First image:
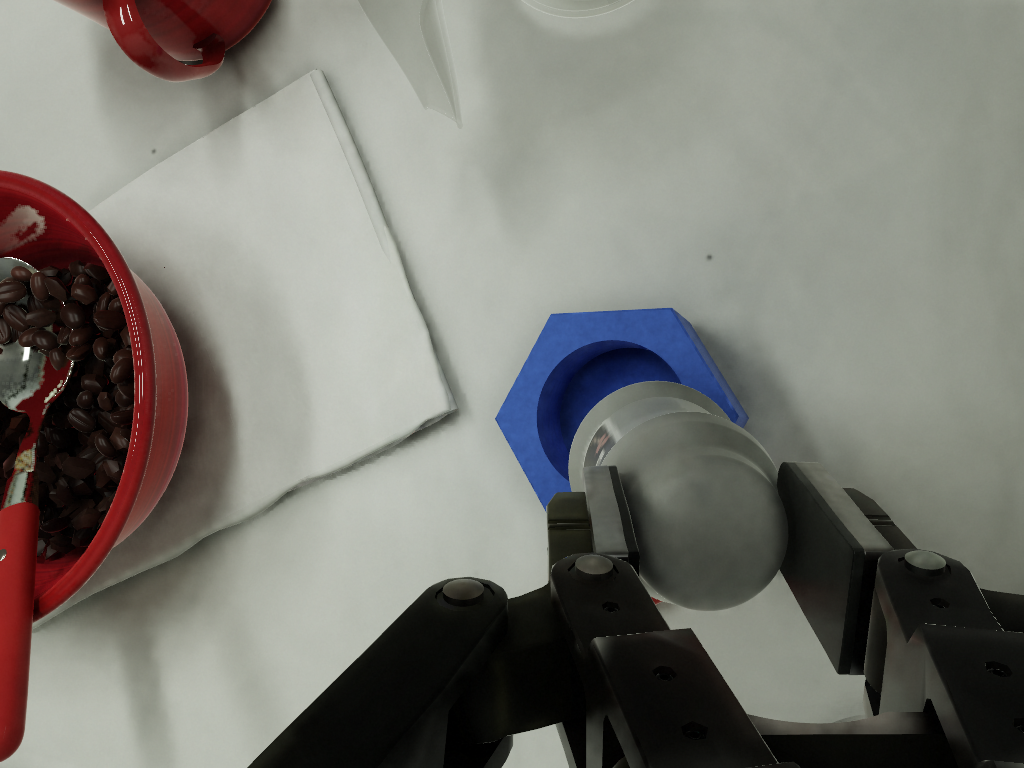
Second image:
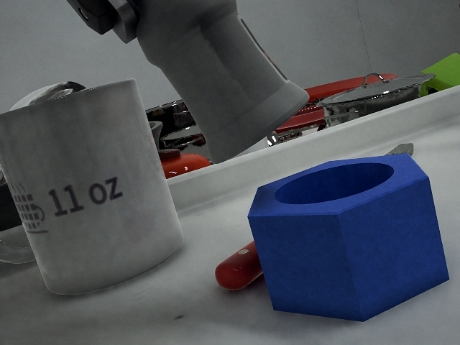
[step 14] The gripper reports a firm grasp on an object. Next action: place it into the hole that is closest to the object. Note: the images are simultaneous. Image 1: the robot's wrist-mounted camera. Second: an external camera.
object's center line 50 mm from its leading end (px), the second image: [183, 18]
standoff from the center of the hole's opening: 24.9 mm
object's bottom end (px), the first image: [655, 466]

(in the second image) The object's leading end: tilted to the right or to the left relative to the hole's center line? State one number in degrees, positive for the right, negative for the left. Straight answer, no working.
19.7

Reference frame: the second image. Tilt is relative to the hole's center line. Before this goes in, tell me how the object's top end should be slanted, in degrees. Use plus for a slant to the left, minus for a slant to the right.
-19.7°
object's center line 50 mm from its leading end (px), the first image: [690, 511]

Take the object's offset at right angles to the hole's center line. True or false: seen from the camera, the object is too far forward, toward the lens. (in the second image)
False

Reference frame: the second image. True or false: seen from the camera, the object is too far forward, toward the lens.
False
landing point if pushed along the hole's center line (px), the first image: [670, 463]
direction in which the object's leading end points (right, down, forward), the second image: [0.58, 0.80, 0.15]
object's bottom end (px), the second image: [261, 130]
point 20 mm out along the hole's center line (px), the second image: [319, 130]
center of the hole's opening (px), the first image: [610, 417]

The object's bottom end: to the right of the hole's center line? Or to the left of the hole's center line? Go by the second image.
left

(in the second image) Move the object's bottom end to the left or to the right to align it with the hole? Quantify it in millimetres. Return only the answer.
right, 21.0 mm
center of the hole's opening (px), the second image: [332, 182]
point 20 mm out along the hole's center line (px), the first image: [594, 416]
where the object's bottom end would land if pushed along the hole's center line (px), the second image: [277, 192]
